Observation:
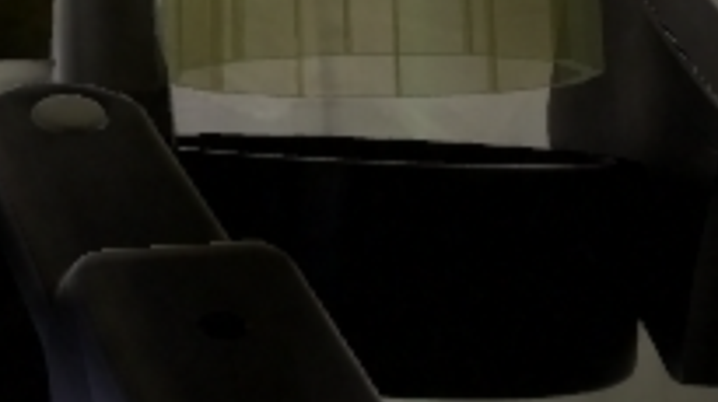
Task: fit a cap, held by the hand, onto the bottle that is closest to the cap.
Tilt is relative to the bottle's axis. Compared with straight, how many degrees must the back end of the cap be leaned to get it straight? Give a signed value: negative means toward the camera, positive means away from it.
-7°
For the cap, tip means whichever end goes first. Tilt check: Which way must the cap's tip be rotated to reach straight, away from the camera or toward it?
The tip must be rotated 7° away from the camera.
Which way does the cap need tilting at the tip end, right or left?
Left
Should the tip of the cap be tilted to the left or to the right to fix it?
The tip should be tilted to the left.
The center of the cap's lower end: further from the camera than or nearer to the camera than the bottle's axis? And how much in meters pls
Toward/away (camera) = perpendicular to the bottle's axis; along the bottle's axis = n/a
Can't tell exactly from this view: probably between 0.009 m nearer and 0.003 m further. A closer look or another angle would help.
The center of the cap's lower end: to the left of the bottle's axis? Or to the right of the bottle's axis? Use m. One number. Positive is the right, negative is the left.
0.000
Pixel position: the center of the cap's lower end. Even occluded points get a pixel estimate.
(377, 147)
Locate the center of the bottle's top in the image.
(375, 78)
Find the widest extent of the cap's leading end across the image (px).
525 px
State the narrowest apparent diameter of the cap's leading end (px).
26 px
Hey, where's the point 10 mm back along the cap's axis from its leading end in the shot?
(374, 276)
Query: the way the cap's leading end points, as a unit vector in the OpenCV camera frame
[0.04, -0.99, 0.12]
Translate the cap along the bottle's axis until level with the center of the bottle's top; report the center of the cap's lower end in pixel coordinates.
(374, 79)
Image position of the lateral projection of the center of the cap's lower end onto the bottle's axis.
(378, 146)
